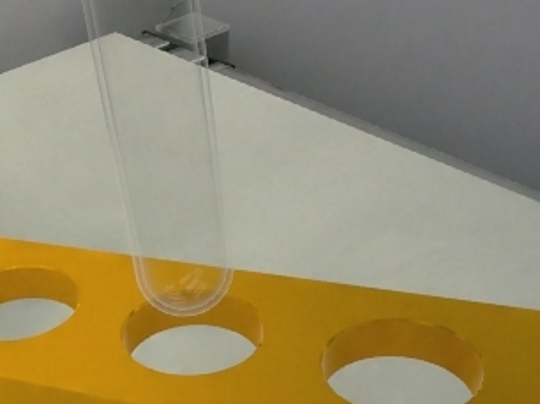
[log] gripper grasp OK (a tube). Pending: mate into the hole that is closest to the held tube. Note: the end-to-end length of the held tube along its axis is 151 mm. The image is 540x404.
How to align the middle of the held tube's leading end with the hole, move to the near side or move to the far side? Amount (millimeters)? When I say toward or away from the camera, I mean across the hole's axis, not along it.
0 mm

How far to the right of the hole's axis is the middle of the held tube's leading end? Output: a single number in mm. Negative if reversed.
0

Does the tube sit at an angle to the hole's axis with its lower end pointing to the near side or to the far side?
Near side

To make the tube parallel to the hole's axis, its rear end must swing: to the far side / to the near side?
Near side

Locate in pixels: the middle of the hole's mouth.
(191, 329)

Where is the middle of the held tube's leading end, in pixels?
(191, 309)

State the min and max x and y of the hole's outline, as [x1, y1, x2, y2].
[122, 290, 262, 373]

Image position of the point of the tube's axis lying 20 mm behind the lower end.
(171, 191)

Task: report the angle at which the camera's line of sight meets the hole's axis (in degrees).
53.7

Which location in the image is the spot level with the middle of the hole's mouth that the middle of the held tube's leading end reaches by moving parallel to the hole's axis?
(192, 329)
